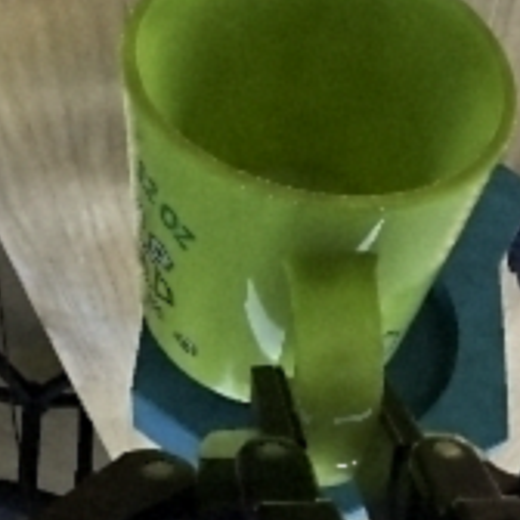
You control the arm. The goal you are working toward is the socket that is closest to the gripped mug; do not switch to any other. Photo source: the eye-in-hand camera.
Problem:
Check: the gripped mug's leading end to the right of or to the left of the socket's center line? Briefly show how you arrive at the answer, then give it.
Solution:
Leading end at [276, 282], socket at [332, 316]
Gap along the axis ≈ 19.9 mm
Pushed straight in, it lands at [268, 313]
Its miss has a component of 62.1 px to the left
Scale that way ≈ 3.02 px/mm
Offset = 62.1 / 3.02 = 20.6 mm
Final answer: Left
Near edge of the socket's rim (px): [295, 435]
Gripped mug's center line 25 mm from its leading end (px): [286, 235]
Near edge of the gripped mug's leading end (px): [233, 400]
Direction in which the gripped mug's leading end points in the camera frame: [-0.02, 0.39, 0.92]
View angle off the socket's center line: 31 deg
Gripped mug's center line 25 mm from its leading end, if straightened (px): [287, 236]
